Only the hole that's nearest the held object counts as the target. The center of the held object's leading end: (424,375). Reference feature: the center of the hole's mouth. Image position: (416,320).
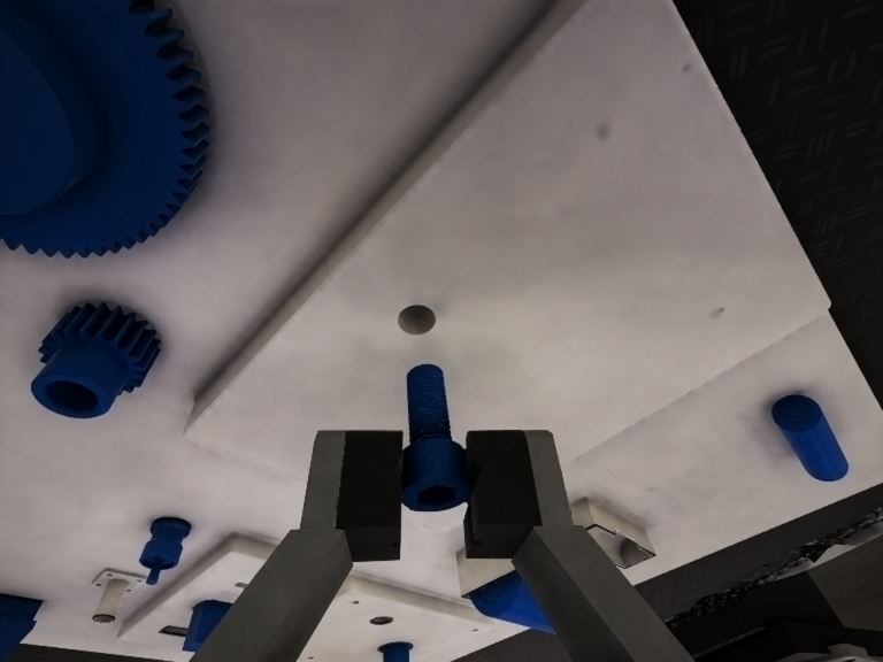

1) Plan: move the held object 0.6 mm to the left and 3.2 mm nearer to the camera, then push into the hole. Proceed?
Not yet. Swing the held object's rear end 3.2 degrees nearer to the camera, pivoting on its leading end. Then make that move, and slide it straight in.
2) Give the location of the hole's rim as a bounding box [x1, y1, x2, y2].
[398, 305, 435, 334]
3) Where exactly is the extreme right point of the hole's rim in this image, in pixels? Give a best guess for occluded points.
(435,318)
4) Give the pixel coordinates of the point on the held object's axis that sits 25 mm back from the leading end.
(434,480)
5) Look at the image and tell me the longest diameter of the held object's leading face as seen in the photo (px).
37 px
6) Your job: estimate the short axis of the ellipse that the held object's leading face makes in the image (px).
24 px
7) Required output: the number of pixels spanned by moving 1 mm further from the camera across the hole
3.2
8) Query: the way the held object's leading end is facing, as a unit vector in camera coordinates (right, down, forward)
[-0.10, -0.68, 0.72]
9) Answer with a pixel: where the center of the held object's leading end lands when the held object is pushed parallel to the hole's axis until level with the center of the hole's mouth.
(420,330)
